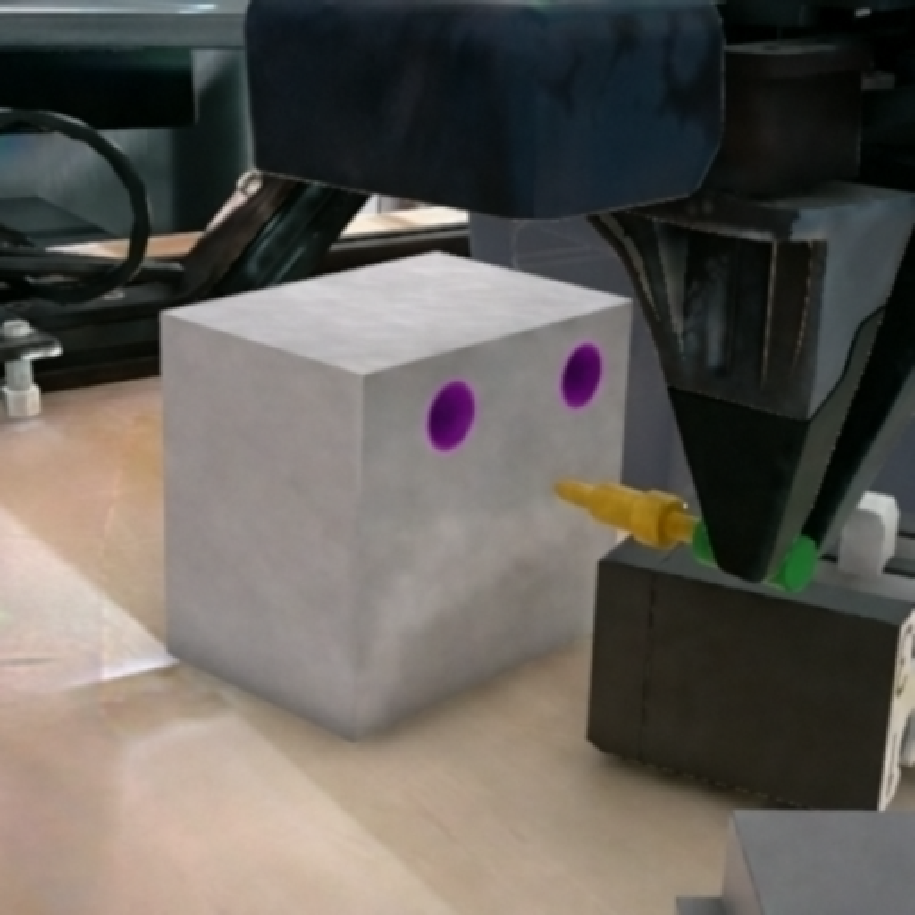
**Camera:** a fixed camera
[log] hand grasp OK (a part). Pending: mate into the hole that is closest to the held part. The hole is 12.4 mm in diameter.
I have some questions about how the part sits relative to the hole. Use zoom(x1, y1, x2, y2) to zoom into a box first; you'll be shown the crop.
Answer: zoom(340, 280, 740, 680)
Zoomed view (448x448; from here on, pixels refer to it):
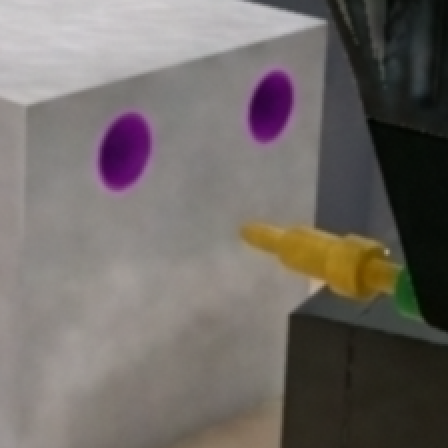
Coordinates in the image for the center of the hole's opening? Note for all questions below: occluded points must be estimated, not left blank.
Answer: [124, 152]
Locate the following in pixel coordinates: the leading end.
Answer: [243, 231]
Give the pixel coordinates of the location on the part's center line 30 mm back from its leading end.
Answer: [382, 275]
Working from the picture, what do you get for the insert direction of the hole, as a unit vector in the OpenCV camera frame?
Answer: [-0.74, -0.25, 0.63]
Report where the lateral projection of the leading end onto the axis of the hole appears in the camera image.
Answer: [251, 192]
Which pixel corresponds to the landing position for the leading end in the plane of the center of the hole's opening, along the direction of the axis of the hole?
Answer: [117, 189]
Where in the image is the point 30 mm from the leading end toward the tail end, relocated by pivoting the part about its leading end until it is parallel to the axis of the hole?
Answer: [390, 280]
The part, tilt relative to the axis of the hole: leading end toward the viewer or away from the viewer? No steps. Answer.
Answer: Away
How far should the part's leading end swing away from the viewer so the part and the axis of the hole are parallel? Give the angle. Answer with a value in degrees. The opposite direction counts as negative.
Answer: -5
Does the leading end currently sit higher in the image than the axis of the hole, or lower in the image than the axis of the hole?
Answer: Lower
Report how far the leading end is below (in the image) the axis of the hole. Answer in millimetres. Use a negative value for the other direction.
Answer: 6.7
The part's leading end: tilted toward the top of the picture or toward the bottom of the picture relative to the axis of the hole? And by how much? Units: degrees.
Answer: Down, 1 degree
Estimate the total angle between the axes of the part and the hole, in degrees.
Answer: 5 degrees
